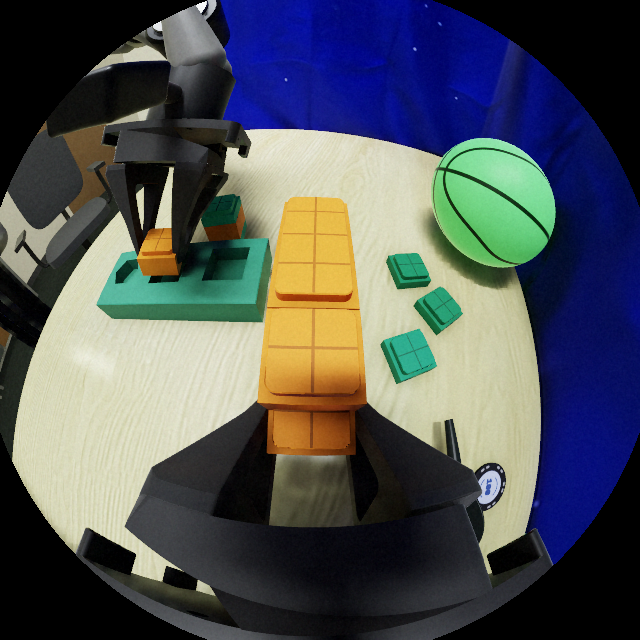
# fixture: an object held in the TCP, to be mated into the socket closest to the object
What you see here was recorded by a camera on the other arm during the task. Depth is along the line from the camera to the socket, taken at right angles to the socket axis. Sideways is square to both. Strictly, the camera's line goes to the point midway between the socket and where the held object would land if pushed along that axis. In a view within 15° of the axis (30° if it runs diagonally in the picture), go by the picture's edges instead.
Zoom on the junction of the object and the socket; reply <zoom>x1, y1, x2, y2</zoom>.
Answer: <zoom>120, 210, 220, 310</zoom>
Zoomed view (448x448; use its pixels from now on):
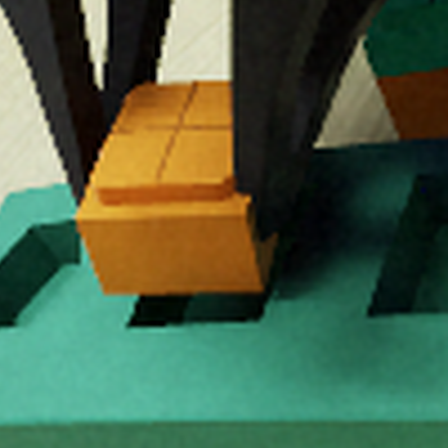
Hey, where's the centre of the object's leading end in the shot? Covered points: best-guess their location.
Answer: (201, 227)
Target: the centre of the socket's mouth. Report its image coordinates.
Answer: (219, 253)
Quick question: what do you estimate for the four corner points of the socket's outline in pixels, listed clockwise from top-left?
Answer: (186, 196), (318, 182), (260, 321), (124, 328)
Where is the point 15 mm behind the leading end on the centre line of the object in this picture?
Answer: (186, 167)
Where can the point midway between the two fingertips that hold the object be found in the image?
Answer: (183, 226)
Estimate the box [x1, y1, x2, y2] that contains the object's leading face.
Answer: [103, 166, 296, 295]
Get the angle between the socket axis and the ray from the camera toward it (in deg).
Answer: 53
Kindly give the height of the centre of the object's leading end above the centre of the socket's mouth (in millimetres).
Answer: 7.5
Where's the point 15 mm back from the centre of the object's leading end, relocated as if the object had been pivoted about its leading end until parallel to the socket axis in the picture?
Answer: (165, 171)
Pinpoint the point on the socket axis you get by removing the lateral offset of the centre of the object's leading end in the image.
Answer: (202, 227)
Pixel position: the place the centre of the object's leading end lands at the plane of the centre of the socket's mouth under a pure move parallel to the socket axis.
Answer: (218, 253)
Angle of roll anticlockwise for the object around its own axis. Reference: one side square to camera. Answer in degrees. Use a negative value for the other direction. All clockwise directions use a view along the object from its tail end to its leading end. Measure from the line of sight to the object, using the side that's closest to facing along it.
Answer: -25
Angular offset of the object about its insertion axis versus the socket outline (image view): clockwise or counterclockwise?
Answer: counterclockwise
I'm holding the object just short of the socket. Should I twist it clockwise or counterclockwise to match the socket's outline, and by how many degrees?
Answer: Clockwise, 10 degrees.
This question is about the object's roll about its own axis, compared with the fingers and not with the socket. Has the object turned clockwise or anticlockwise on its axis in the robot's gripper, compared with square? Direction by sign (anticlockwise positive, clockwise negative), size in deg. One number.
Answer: 10
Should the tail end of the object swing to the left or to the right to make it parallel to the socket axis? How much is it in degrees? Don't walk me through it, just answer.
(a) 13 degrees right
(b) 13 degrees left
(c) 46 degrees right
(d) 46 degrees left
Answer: b
